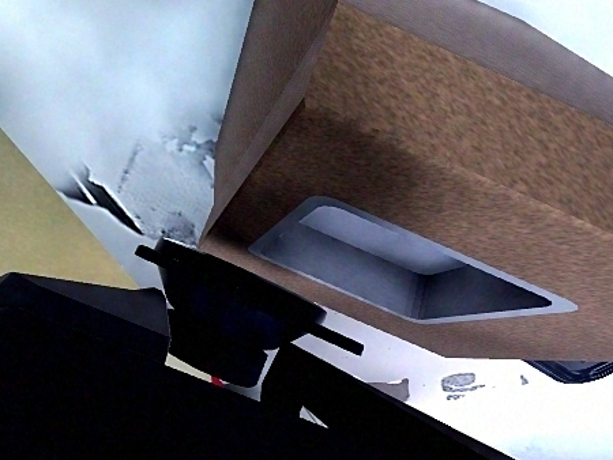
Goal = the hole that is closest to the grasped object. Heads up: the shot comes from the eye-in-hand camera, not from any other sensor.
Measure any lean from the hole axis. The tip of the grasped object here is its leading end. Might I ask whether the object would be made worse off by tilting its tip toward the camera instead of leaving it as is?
Yes

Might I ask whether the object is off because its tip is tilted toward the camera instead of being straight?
Yes

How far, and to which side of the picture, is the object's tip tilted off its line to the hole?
5° to the right

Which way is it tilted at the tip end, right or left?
right

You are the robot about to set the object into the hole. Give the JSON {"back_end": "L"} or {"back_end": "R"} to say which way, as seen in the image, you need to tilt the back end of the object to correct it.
{"back_end": "R"}

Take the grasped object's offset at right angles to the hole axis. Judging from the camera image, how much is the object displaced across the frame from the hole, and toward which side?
33.4 mm toward the left

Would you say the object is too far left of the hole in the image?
Yes

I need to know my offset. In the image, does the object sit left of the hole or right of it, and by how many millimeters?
Left of it, 33.4 mm
